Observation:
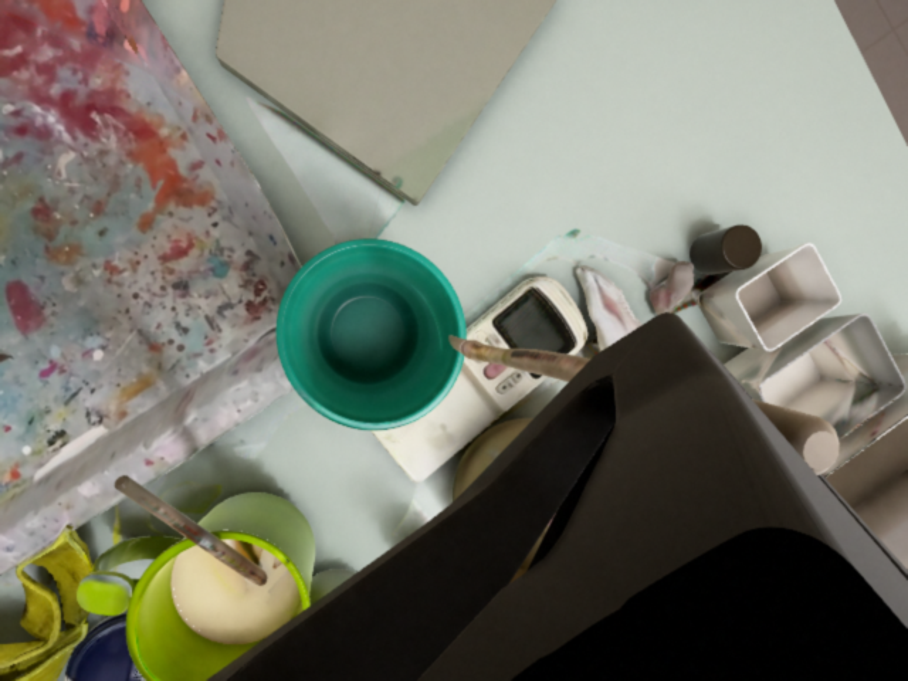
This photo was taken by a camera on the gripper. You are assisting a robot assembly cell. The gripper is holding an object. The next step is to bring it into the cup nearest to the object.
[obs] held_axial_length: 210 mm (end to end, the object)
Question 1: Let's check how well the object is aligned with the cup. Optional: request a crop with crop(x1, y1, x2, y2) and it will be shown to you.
crop(130, 110, 630, 610)
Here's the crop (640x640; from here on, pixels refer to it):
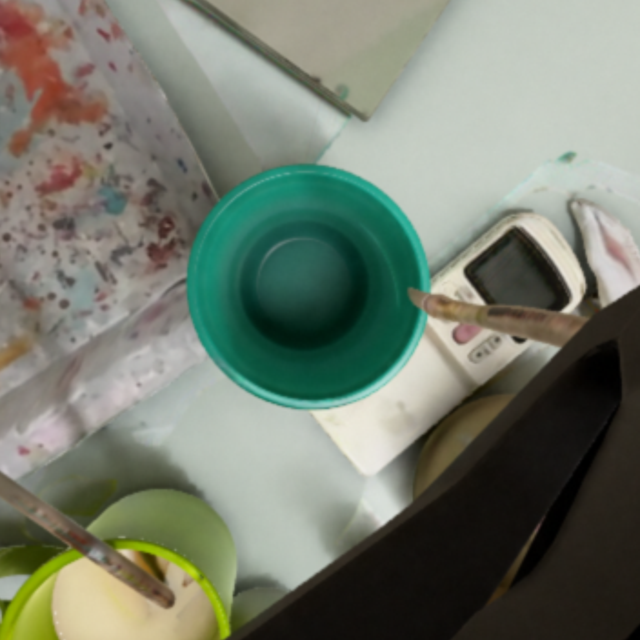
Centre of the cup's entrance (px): (311, 288)
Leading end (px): (411, 294)
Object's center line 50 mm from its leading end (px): (437, 301)
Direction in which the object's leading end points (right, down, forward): [-0.15, -0.04, 0.99]
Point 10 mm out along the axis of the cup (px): (311, 288)

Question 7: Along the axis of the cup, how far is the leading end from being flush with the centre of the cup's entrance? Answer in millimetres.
Hard to tell from nearly end-on: probably 0 to 20 mm. A side view would settle it.
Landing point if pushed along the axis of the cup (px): (405, 293)

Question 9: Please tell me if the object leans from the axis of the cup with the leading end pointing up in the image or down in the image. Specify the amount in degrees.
Up, 1.0°

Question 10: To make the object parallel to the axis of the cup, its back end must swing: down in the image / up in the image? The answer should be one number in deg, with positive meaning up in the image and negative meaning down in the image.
1.0
